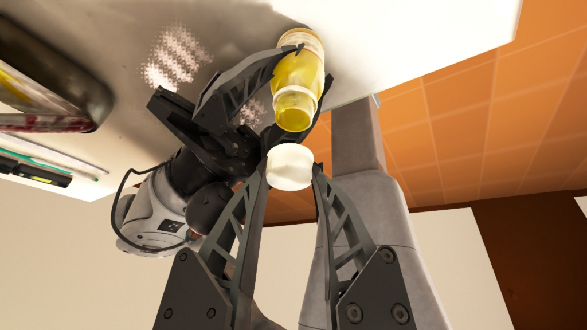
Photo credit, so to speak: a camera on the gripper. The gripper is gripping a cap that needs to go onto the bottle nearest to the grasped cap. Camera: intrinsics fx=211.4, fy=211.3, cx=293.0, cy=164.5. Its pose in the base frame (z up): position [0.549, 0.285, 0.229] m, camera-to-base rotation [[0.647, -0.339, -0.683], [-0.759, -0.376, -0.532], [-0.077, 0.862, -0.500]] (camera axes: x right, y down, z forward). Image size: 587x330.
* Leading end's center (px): [290, 158]
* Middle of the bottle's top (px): [292, 120]
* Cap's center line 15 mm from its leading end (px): [289, 177]
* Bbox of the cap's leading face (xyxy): [266, 142, 313, 171]
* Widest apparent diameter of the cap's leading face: 47 px
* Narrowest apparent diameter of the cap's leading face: 29 px
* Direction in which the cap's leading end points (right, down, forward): [0.00, -0.80, 0.59]
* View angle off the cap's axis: 52°
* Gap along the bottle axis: 24 mm
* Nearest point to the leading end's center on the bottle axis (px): [289, 149]
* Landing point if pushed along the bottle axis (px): [292, 130]
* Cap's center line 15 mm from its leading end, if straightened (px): [288, 178]
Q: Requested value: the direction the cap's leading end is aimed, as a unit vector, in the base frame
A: [-0.13, -0.02, -0.99]
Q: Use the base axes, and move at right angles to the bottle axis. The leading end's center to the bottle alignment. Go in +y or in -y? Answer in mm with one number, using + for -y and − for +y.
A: -7
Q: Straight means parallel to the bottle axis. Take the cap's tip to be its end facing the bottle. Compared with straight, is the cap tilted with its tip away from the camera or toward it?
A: It's tilted with its tip away from the camera.
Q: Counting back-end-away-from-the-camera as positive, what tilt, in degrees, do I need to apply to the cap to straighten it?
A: 7 degrees
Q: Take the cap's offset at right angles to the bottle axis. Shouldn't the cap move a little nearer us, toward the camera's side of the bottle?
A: Yes
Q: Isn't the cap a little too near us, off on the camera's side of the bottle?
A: No
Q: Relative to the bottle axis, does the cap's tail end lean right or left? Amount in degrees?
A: Right, 4°
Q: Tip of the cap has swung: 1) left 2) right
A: 1
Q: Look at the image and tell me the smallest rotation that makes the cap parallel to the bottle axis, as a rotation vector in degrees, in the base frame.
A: [1, -8, 0]
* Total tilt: 8°
